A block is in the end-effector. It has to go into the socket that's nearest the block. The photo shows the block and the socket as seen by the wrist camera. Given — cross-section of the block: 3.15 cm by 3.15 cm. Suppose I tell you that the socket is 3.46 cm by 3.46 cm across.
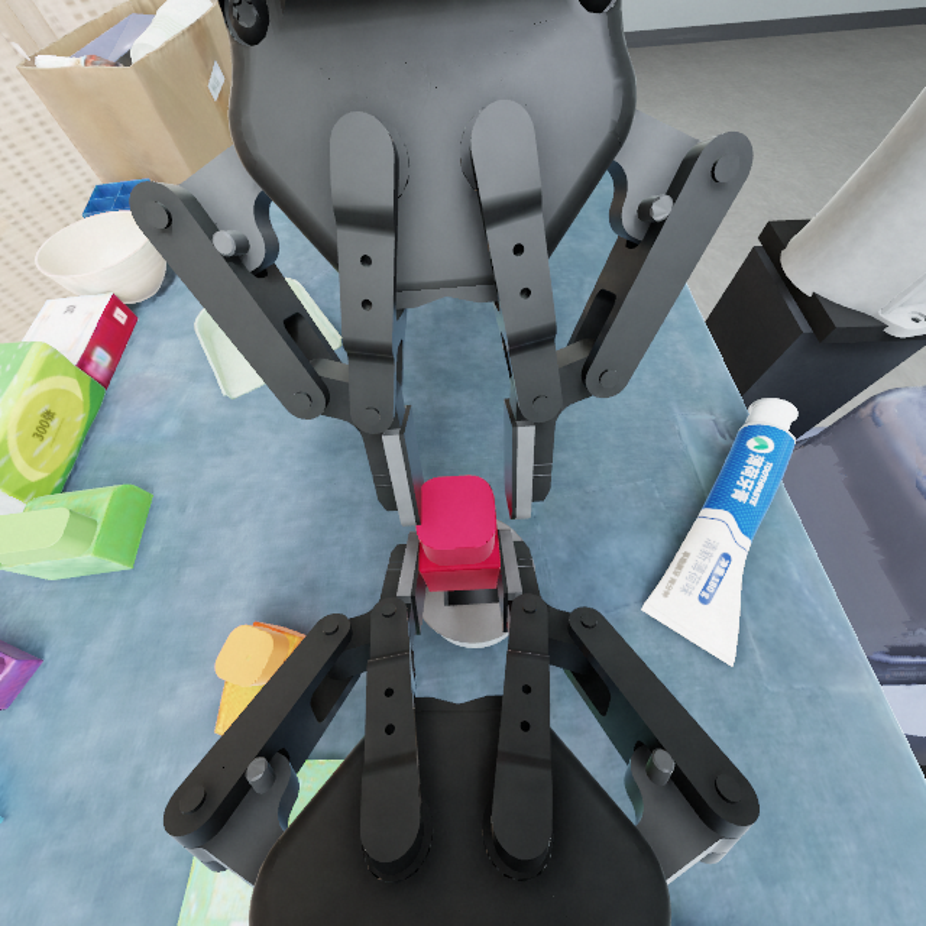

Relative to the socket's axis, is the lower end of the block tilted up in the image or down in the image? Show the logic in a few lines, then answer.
Lower end at (461, 556)
50 mm back along its center line: (456, 518)
If it were straight, that would be at (455, 522)
The difference has a component of 4.0 px up in the image
At about 2.57 px/mm, that's 4.0 / 2.57 = 1.6 mm
Its upper end leans asin(1.6 / 50) = 2° that way, so its lower end points down in the image
Answer: down
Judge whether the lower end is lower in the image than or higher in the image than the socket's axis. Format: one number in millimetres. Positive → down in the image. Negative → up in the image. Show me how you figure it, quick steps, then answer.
Lower end at (461, 556), socket at (472, 573)
Gap along the axis ≈ 48.4 mm
Pushed straight in, it lands at (465, 577)
Its miss has a component of 3.9 px down in the image
Scale that way ≈ 1.71 px/mm
Offset = 3.9 / 1.71 = 2.3 mm
Answer: 2.3
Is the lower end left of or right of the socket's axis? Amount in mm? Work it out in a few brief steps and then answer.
Lower end at (461, 556), socket at (472, 573)
Gap along the axis ≈ 48.4 mm
Pushed straight in, it lands at (465, 577)
Its miss has a component of 6.6 px left
Scale that way ≈ 1.68 px/mm
Offset = 6.6 / 1.68 = 3.9 mm
Answer: 3.9 mm left
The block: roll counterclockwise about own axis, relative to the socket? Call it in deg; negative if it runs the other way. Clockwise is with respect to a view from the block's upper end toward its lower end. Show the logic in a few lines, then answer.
Across its lower end, its midline runs from (429, 558) to (494, 555)
Matched to the socket, that would run from (429, 558) to (494, 554)
So it's rolled about 0°
Answer: 0
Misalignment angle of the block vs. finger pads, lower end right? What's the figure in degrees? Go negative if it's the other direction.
0
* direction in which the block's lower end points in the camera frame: [0.04, 0.50, 0.87]
